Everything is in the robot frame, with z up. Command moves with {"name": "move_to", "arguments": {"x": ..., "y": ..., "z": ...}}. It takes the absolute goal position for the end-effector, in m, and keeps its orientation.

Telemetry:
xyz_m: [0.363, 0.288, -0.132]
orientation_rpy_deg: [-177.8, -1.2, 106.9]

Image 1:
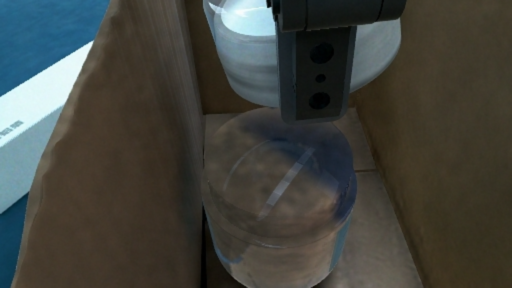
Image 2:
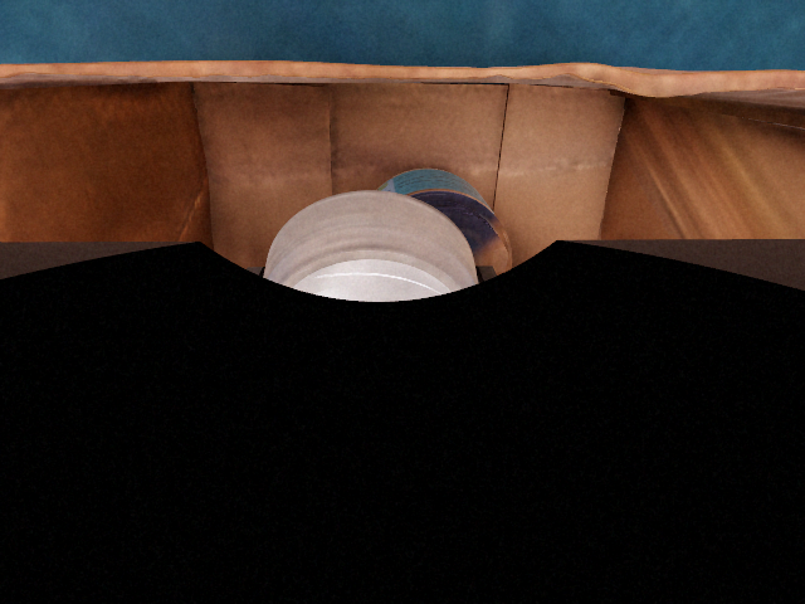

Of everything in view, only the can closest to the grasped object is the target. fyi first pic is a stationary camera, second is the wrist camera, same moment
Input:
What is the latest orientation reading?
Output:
[-177.8, -1.2, 106.9]
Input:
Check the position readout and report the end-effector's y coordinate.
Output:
0.288 m
